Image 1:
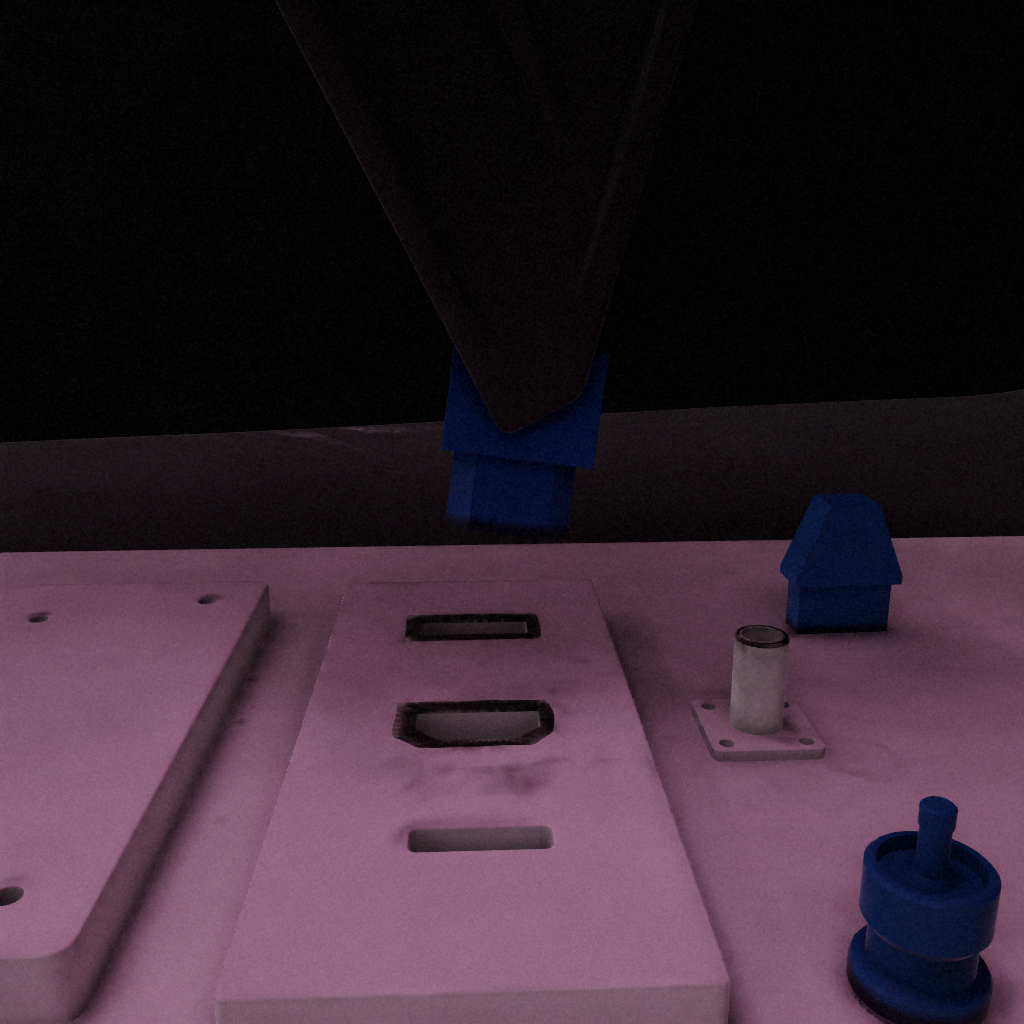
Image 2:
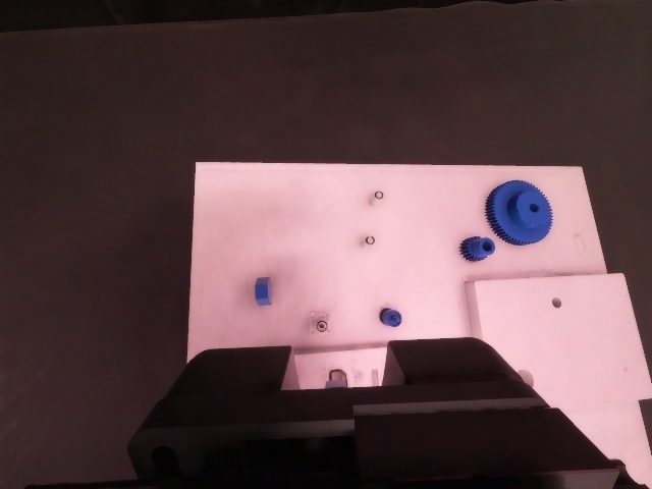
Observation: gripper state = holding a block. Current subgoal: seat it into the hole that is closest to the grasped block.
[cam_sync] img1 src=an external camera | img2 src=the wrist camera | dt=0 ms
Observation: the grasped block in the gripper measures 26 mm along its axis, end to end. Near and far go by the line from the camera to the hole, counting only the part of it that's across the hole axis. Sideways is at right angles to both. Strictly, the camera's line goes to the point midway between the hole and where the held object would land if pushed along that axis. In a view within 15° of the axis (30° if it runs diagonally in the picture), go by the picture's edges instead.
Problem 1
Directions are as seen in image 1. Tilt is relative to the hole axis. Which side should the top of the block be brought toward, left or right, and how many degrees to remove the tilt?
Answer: Left, 8°

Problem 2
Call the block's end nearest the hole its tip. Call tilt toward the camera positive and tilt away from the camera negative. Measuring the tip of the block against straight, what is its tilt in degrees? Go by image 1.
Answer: +7°

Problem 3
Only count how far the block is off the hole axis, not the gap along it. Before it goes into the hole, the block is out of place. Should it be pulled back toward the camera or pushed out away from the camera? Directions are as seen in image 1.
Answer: Pulled back

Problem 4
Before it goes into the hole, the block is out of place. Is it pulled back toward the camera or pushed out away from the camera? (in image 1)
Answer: Pushed out

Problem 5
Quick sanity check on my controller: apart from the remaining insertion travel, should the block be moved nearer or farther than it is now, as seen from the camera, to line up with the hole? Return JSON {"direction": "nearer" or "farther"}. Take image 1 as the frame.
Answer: {"direction": "nearer"}

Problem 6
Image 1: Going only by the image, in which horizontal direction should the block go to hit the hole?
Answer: Leftward

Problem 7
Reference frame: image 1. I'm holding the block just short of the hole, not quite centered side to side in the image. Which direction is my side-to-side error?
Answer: Rightward.
